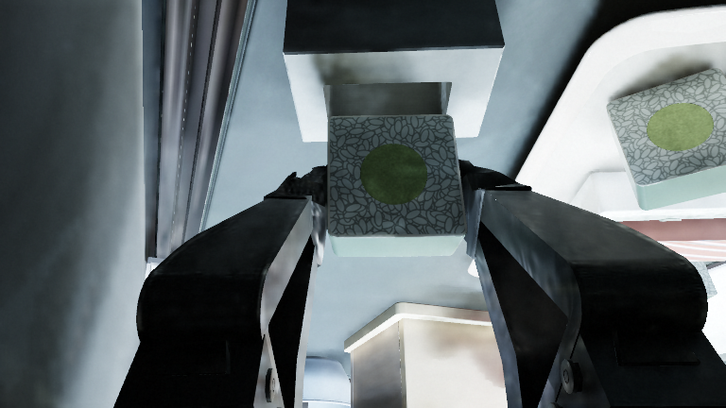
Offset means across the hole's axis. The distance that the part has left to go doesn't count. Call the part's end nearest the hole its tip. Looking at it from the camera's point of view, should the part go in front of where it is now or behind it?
front
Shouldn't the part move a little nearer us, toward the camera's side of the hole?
Yes
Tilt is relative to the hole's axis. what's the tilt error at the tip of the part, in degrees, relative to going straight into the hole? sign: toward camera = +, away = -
+9°
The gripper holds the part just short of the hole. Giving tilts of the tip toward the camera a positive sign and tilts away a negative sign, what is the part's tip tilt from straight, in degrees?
+9°
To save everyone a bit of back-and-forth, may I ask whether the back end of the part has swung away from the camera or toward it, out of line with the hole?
Away
